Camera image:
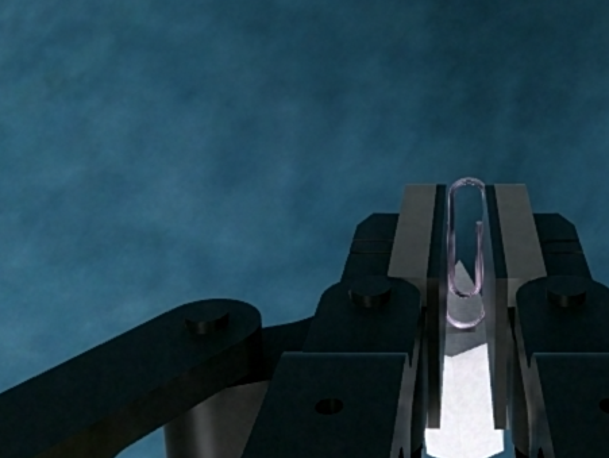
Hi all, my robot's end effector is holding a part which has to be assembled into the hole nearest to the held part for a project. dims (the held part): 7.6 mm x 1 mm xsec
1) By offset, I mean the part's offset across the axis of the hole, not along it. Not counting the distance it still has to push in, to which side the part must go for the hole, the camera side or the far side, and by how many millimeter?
To the far side, 5 mm.

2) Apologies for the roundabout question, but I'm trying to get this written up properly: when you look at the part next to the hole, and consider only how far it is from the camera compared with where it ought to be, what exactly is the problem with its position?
It's too close to the camera

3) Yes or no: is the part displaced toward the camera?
Yes

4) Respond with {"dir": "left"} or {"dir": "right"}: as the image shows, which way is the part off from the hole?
{"dir": "right"}

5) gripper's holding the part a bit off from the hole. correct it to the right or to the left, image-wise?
to the left

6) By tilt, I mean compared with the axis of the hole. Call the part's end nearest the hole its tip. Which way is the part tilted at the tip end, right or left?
Left

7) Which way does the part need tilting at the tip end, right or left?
Right
